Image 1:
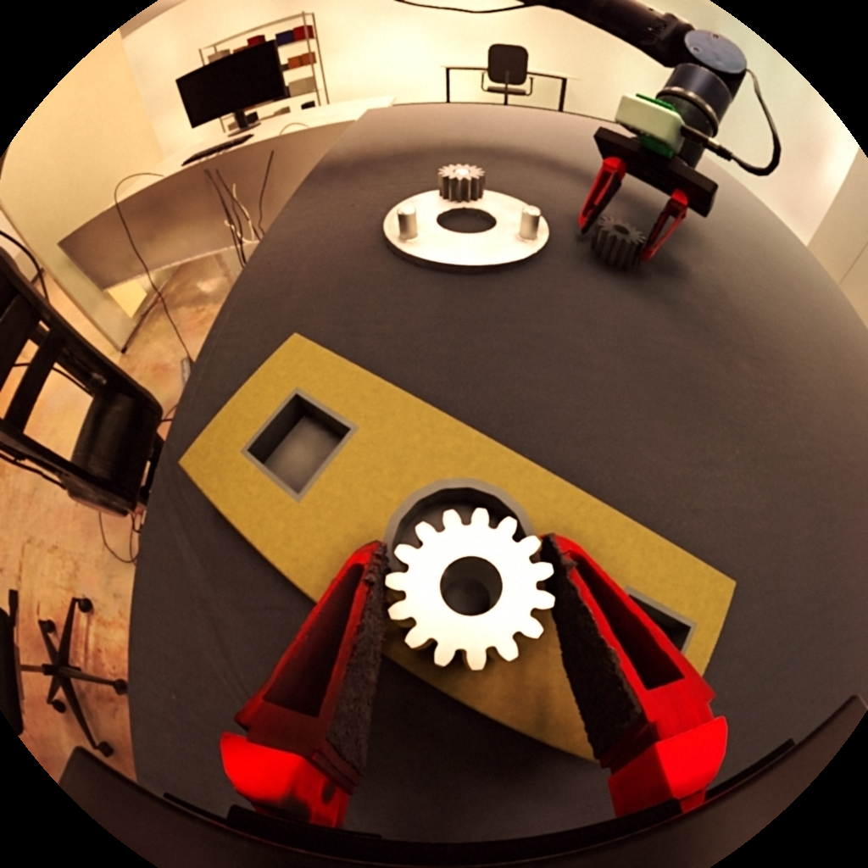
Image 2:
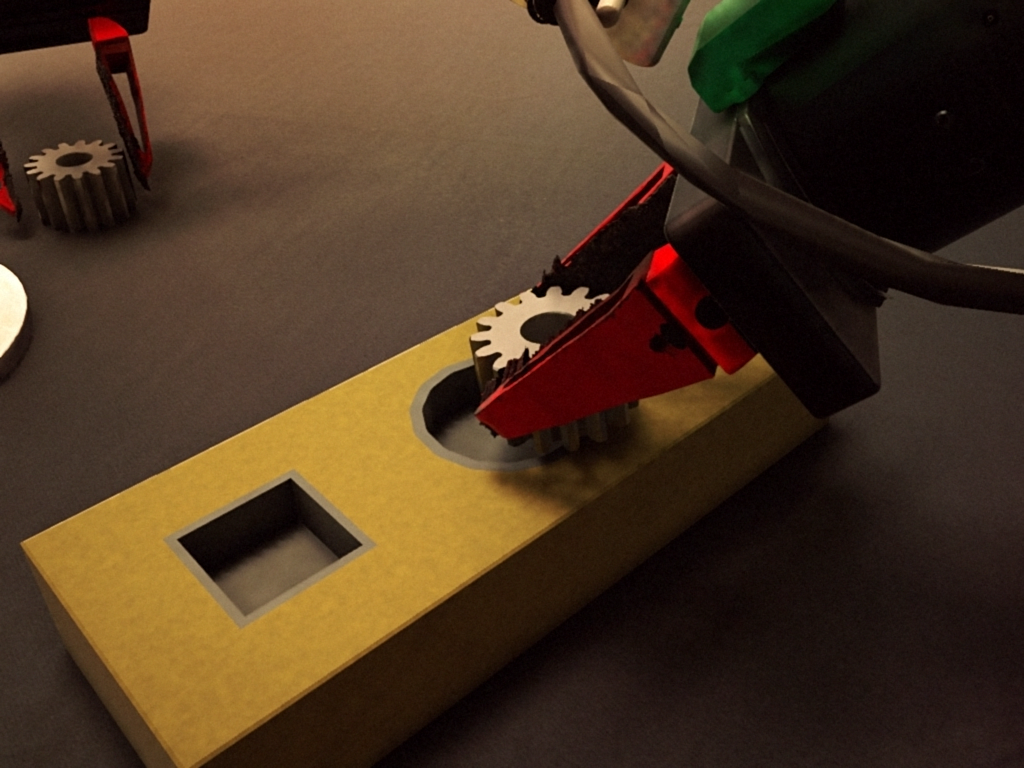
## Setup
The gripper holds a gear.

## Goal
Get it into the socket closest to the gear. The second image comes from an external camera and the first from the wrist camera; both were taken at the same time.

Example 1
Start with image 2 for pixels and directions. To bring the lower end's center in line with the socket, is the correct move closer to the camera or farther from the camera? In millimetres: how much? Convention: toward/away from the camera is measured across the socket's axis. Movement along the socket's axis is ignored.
2.5 mm farther
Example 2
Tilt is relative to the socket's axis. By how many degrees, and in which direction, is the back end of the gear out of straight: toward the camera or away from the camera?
2°, away from the camera
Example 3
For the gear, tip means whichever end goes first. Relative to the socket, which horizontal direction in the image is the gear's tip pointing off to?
Right
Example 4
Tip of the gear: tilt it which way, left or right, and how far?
8° to the left
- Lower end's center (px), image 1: (466, 601)
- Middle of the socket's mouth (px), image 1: (460, 551)
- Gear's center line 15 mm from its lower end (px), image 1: (468, 592)
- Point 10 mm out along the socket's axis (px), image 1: (461, 547)
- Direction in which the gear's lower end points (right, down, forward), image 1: [0.03, 0.59, 0.81]
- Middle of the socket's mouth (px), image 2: (503, 408)
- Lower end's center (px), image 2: (561, 404)
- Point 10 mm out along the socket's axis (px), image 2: (502, 379)
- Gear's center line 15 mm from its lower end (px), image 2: (554, 359)
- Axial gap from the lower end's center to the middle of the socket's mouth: 3.4 mm
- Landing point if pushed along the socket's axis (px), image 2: (561, 414)
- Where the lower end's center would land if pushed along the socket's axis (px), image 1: (465, 601)
